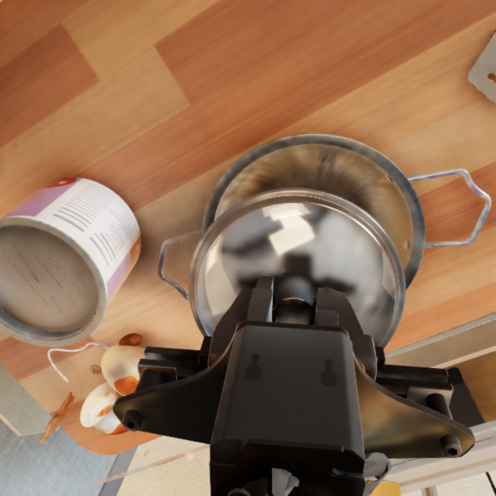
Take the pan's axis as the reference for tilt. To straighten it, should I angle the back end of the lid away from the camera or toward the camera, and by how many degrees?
Away from the camera, 8 degrees

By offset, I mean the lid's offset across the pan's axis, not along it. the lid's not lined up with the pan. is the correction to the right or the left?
to the right

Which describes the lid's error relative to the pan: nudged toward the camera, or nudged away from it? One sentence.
It's nudged away from the camera.

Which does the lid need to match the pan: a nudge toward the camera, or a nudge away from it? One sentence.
It needs a nudge toward the camera.
